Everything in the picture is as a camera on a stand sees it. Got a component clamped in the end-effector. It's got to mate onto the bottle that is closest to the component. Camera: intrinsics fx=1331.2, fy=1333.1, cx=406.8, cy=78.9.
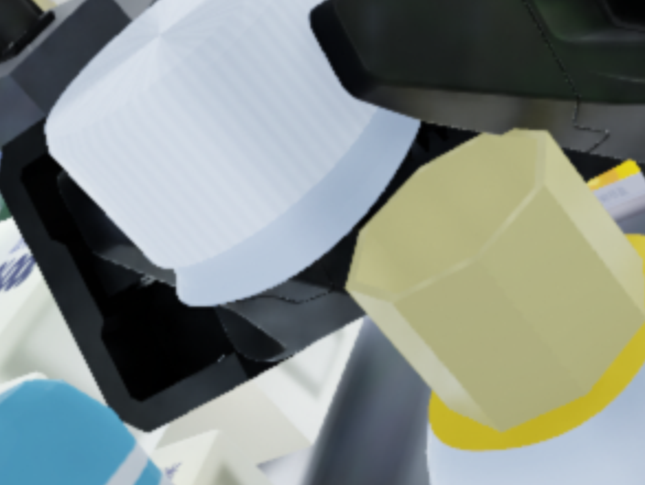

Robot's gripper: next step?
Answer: Move the component 12.7 mm to the right and 6.0 mm toward the viewer. Then guide it straight on.
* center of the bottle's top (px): x=445, y=210
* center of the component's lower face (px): x=298, y=194
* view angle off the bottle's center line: 65 degrees
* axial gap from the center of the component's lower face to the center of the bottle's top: 11.7 mm
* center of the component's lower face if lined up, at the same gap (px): x=390, y=141
